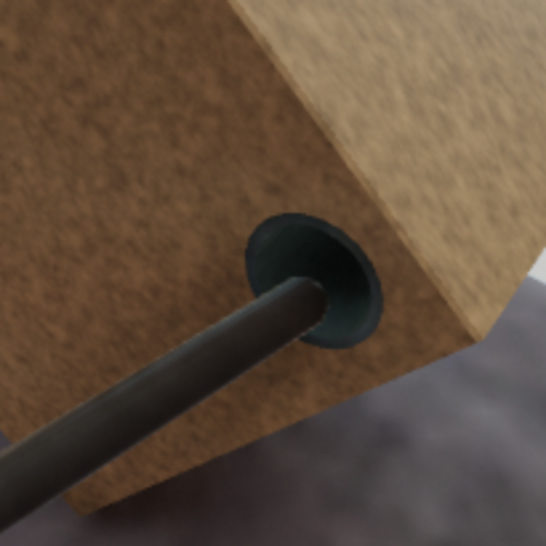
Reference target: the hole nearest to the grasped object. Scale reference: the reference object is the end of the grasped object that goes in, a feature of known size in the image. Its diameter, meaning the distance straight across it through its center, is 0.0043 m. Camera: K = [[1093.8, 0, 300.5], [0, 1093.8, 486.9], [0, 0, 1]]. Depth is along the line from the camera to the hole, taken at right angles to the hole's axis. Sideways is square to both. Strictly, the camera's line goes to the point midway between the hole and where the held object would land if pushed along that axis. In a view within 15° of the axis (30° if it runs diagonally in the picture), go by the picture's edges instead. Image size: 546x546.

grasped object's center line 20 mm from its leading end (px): (102, 428)
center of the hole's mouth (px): (312, 284)
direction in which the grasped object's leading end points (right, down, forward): [0.69, -0.52, 0.51]
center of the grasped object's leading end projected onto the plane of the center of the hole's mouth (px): (318, 290)
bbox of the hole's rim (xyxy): [255, 224, 371, 339]
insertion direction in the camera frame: [0.47, -0.64, 0.61]
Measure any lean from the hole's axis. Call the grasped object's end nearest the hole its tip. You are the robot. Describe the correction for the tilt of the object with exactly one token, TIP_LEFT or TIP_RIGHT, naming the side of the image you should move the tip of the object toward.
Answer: TIP_LEFT
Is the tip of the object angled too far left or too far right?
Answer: Too far right
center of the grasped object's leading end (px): (313, 295)
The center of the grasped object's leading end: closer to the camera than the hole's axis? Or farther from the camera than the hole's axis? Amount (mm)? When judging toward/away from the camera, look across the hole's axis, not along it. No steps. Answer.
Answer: farther, 0.1 mm
